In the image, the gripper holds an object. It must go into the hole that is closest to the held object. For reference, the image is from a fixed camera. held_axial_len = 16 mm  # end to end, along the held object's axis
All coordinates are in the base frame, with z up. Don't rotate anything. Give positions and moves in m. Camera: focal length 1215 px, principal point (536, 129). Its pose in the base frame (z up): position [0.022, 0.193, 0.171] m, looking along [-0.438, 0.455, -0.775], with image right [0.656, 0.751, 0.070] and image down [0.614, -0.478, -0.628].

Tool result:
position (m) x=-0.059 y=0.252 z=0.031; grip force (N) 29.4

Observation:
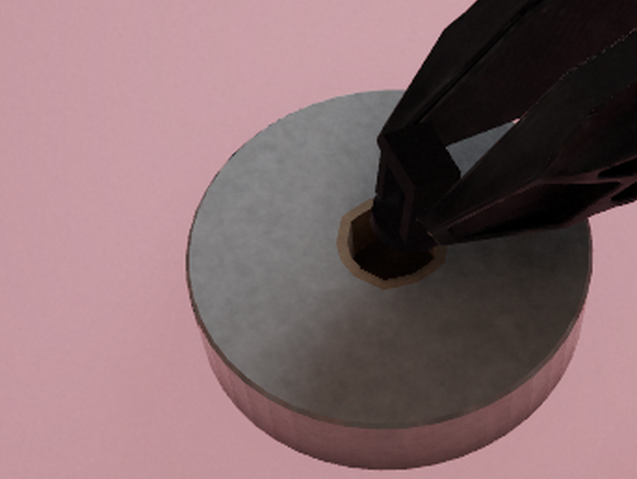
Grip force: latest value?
29.4 N
